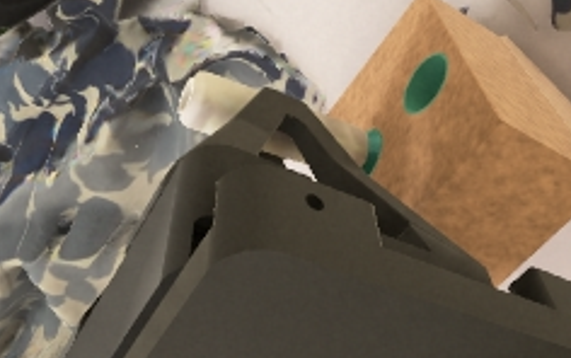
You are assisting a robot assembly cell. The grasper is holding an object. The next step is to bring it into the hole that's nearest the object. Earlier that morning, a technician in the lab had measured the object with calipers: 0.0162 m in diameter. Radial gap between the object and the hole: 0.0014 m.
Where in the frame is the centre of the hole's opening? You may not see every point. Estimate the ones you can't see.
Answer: [363, 158]
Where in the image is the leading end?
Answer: [358, 154]
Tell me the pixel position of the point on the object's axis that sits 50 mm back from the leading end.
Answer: [213, 104]
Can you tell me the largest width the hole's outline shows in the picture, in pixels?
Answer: 59 px
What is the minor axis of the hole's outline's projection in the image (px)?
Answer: 26 px
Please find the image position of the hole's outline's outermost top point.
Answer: [376, 131]
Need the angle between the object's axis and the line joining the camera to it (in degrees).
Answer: 59 degrees
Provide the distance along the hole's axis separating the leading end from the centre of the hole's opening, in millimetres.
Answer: 3.2 mm
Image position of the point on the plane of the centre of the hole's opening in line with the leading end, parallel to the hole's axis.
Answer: [366, 158]
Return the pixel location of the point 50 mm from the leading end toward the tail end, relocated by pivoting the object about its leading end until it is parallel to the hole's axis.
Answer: [217, 84]
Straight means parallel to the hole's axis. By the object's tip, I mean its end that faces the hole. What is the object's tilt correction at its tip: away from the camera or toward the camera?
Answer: The tip needs 6° toward the camera.
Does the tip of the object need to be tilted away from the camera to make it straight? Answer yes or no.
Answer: no
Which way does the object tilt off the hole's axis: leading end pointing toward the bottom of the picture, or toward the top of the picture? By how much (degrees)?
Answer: Up, 6 degrees
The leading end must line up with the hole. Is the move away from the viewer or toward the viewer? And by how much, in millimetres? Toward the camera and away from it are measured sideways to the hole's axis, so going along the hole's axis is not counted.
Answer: Away, 2.1 mm
